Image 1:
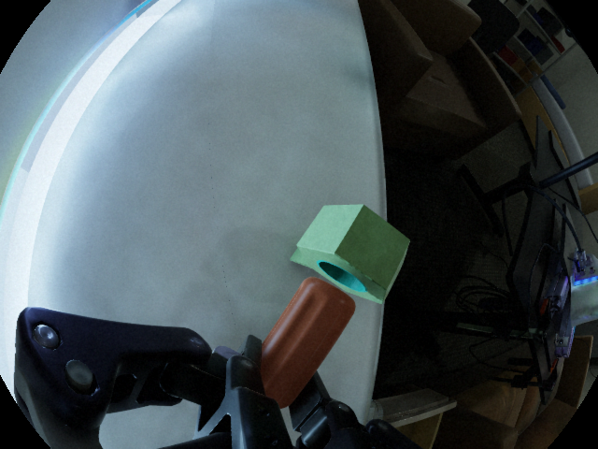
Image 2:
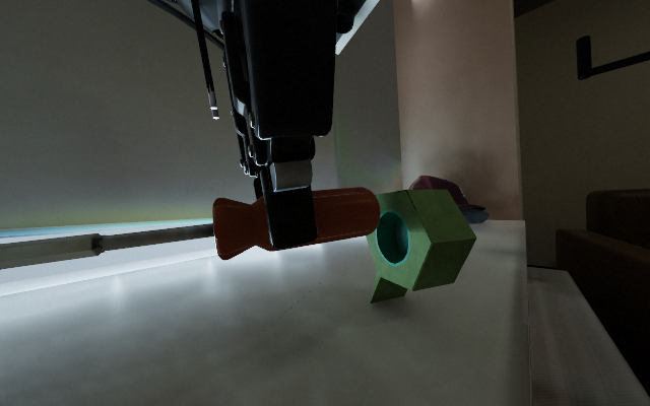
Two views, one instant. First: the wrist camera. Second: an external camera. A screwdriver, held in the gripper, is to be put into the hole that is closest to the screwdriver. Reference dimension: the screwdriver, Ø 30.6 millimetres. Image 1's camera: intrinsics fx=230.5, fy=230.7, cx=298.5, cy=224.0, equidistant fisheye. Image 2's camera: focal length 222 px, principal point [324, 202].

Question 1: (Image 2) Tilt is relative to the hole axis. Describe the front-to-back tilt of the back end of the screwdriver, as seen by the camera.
Leaning toward the camera
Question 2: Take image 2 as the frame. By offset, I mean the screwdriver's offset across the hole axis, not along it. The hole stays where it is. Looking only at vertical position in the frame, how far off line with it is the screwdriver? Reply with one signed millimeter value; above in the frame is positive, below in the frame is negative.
+17.9 mm
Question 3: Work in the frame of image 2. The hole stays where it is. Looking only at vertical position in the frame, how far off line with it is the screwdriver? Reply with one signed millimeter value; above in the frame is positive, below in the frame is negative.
+17.9 mm
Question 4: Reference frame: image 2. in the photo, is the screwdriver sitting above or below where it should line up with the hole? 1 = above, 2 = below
1
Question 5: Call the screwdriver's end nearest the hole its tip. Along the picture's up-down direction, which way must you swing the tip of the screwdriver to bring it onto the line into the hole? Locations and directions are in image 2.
Downward
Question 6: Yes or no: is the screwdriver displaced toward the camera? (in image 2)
No
